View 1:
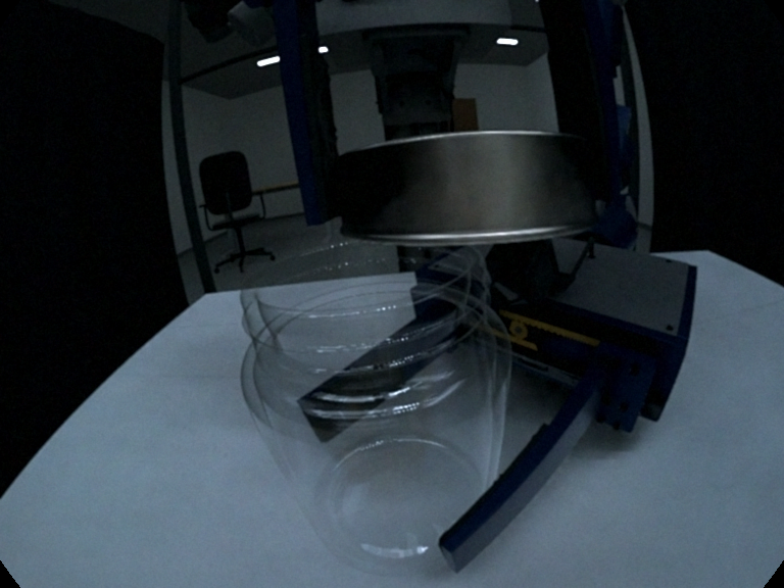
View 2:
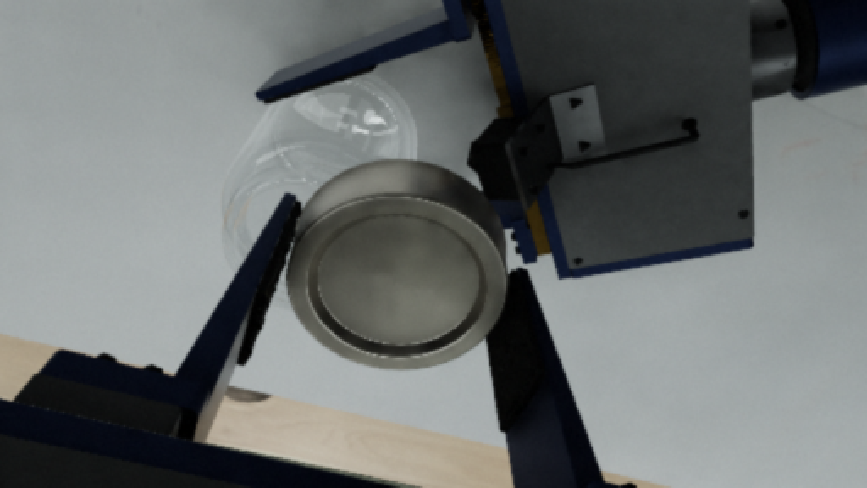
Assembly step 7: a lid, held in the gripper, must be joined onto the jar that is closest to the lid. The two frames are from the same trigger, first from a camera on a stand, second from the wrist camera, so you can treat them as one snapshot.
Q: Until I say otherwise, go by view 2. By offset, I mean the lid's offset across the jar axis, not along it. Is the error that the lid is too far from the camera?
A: No
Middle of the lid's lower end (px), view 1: [469, 216]
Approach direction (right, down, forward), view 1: [0.10, 0.92, 0.37]

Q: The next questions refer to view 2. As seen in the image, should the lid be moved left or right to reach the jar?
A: Left

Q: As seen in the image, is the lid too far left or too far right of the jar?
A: Too far right
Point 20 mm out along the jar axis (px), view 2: [297, 287]
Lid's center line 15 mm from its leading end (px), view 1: [464, 164]
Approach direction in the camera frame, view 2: [-0.01, -0.57, 0.82]
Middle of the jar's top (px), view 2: [307, 252]
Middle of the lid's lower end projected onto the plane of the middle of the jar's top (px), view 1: [469, 237]

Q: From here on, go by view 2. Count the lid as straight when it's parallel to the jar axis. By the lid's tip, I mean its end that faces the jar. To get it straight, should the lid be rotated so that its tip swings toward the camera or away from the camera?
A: Toward the camera

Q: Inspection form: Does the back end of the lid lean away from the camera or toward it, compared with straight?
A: The back end leans 2° toward the camera.
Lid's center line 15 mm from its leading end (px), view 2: [398, 281]
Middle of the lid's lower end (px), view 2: [400, 255]

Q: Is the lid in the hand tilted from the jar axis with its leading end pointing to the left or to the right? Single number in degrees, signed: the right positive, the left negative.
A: 1

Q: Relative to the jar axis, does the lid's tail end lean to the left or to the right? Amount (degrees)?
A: 1° left
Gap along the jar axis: 0.6 cm
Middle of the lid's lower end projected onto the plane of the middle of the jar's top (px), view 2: [401, 245]
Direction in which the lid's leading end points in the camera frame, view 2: [-0.01, -0.54, 0.84]
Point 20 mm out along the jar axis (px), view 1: [349, 180]
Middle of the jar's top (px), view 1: [360, 260]
